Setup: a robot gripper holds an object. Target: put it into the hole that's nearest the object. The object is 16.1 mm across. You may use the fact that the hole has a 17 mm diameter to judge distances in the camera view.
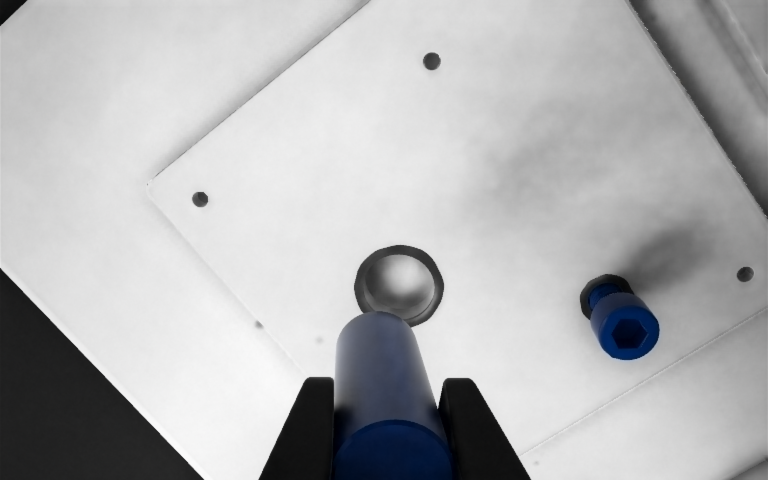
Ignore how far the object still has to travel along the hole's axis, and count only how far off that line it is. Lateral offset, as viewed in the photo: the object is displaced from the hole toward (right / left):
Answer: Left

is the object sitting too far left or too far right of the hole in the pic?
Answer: too far left

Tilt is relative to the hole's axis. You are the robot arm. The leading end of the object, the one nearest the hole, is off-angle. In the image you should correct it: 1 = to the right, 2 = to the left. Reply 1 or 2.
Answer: 1

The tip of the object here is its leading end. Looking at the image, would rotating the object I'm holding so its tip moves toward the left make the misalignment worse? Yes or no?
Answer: Yes

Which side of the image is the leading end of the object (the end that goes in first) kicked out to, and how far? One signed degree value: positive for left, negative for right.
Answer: 5°

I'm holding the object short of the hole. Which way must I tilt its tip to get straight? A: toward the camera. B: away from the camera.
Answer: A

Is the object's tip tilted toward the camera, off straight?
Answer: No.

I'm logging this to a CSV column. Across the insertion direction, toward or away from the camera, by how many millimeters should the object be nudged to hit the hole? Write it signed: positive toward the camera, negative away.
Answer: 0.8

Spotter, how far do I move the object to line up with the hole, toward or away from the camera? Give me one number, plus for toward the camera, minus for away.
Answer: +0.8 mm
